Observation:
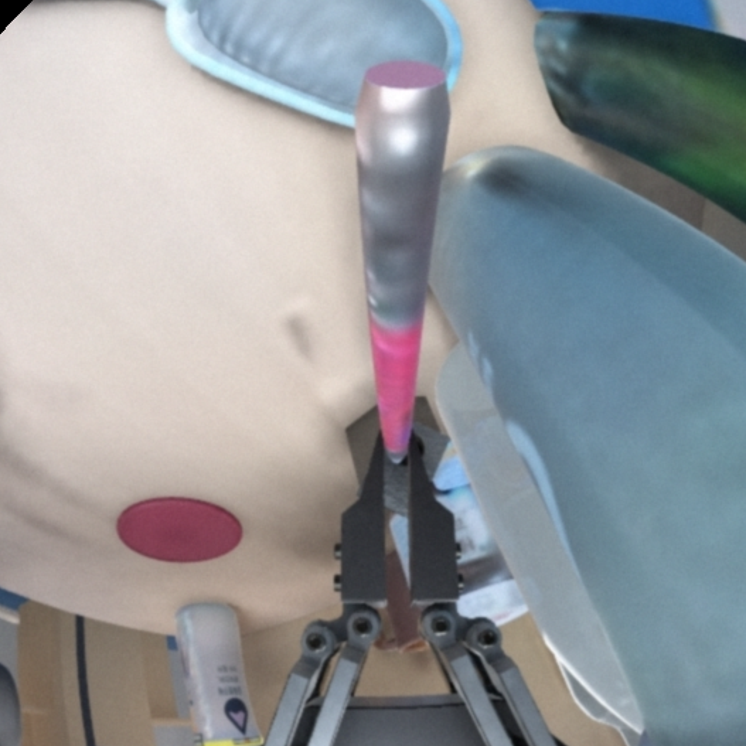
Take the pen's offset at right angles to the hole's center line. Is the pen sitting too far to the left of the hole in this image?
Yes
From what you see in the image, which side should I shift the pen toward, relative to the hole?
The right
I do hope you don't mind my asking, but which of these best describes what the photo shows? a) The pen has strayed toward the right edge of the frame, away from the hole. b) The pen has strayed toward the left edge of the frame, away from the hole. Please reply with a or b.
b
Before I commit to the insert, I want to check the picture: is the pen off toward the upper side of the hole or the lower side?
It's off toward the lower side in the picture.
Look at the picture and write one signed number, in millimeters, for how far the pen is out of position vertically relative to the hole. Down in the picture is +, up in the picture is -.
+4.2 mm
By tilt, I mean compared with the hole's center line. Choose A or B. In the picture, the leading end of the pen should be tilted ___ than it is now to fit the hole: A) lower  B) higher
B
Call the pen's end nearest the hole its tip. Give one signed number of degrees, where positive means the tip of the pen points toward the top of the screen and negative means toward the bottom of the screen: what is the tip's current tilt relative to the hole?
-9
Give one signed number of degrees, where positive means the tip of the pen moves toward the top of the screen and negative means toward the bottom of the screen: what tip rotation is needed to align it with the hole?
9
